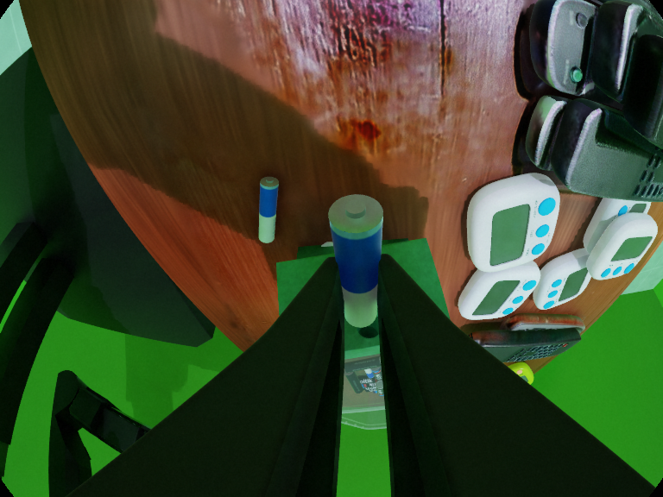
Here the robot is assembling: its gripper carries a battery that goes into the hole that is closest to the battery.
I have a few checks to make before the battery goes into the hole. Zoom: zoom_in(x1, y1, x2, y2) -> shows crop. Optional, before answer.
zoom_in(280, 250, 420, 390)
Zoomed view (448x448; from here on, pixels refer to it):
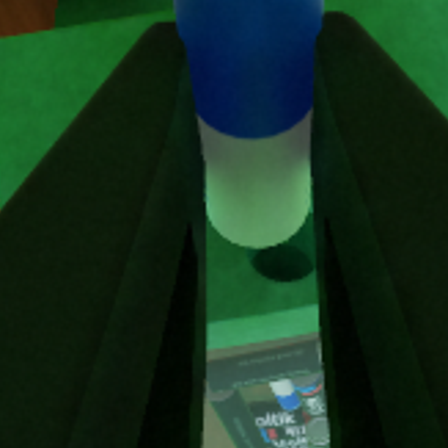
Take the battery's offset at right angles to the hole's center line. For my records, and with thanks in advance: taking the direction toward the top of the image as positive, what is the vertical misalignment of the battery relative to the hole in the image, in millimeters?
-3 mm
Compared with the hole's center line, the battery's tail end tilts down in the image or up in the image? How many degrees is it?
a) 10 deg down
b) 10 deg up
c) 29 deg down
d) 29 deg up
b
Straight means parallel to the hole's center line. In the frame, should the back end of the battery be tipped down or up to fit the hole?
down
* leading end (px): (257, 201)
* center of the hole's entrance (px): (285, 242)
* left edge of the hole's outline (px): (244, 243)
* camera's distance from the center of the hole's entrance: 12.1 cm
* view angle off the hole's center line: 12 deg
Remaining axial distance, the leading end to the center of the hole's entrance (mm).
Can't tell exactly from nearly end-on: about 31 to 44 mm. A look from the side would settle it.
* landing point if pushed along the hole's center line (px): (258, 262)
